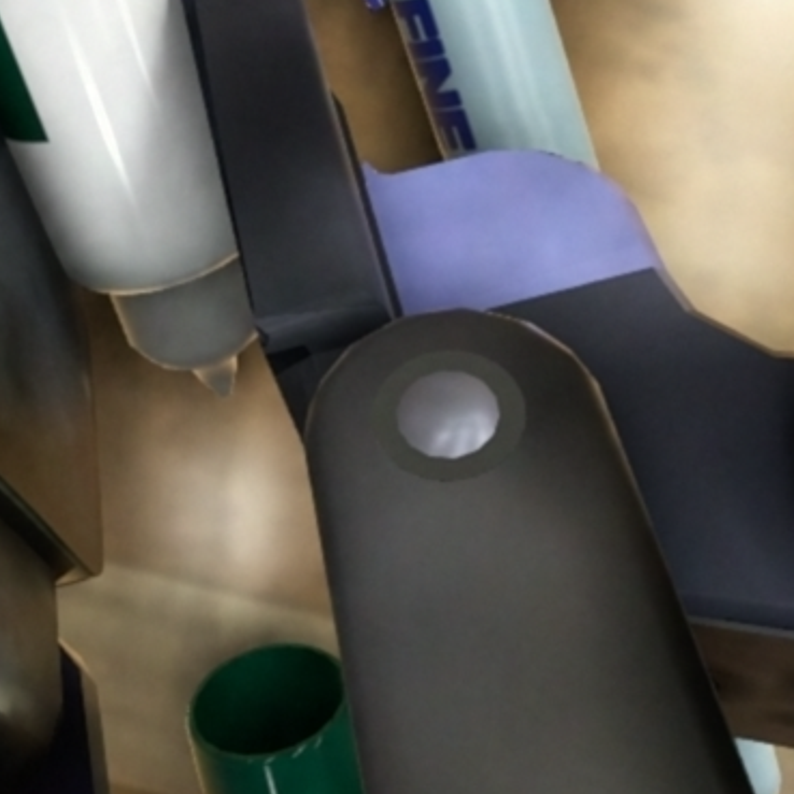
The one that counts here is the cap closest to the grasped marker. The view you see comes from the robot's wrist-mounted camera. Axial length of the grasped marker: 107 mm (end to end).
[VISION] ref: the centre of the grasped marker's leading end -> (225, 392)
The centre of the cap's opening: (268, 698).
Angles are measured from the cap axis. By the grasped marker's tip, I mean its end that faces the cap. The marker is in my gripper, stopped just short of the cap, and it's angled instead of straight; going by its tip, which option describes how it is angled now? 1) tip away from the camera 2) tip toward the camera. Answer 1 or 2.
1

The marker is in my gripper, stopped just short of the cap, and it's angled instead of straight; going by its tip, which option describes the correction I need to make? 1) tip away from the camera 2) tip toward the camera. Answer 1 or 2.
2

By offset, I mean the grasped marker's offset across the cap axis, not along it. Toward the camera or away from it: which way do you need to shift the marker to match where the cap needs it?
Toward

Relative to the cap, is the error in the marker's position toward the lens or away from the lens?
Away from the lens

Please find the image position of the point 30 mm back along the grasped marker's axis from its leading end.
(110, 62)

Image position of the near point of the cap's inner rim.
(283, 751)

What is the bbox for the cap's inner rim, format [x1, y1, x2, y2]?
[194, 646, 344, 756]

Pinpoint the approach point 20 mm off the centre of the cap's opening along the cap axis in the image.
(207, 508)

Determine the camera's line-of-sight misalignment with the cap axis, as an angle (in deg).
51.9°

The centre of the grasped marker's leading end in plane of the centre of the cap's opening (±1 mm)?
No

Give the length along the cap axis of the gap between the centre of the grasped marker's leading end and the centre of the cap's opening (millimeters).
29 mm

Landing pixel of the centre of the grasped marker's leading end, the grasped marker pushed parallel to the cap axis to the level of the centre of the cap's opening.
(310, 673)
